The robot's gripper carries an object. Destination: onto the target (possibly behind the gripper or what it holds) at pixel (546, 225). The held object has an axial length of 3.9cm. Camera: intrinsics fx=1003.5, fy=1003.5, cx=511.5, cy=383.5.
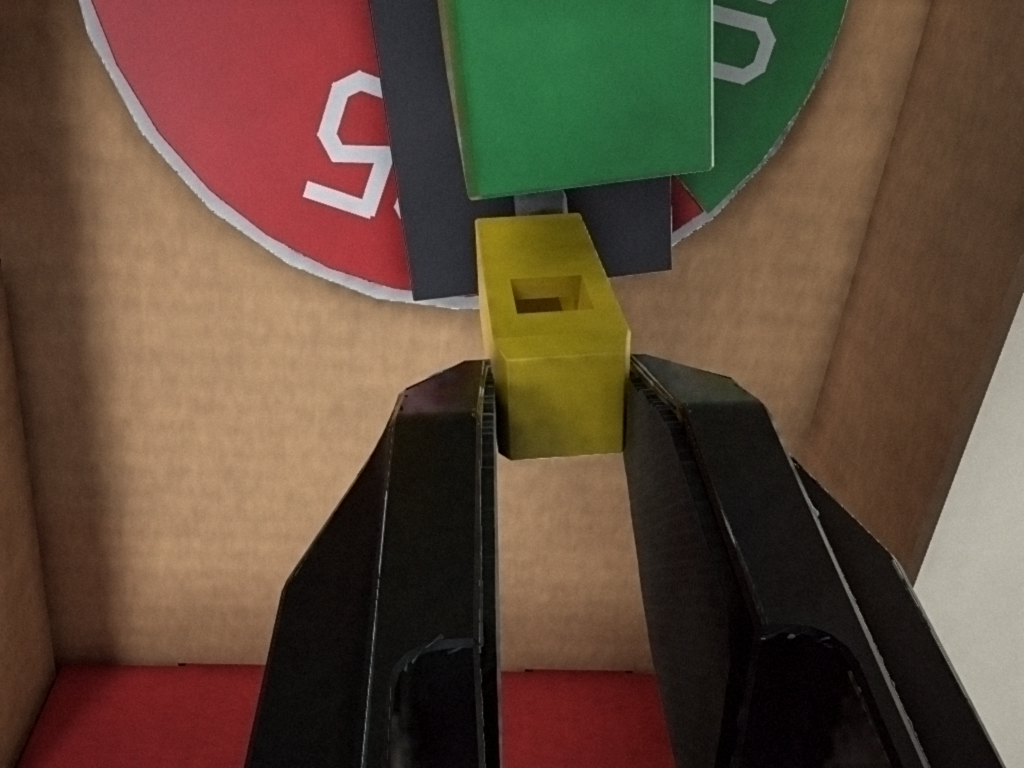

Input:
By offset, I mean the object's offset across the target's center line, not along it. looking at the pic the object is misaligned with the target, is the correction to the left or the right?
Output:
to the right
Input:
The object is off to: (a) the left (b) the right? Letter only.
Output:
a
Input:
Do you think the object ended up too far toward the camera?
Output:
No
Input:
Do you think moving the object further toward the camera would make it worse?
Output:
No
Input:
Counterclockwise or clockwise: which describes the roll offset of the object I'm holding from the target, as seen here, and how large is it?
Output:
Clockwise, 3°.
